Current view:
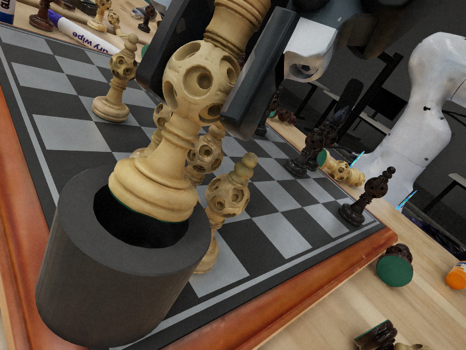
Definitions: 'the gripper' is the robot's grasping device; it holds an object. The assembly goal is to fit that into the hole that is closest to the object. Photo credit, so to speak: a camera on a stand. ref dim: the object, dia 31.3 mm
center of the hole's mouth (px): x=144, y=210
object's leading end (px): x=150, y=199
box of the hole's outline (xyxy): [93, 179, 188, 248]
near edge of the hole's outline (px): x=128, y=244
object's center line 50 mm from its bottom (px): x=212, y=69
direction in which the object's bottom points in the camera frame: [-0.46, 0.86, 0.22]
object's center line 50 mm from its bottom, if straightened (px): x=209, y=70
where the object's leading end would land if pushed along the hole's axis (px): x=145, y=211
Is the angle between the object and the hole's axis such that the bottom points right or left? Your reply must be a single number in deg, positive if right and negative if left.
-1
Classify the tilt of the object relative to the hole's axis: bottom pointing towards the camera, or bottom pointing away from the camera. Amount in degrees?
towards, 14°
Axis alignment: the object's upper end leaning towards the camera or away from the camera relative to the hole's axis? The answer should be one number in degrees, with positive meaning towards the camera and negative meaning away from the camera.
-14
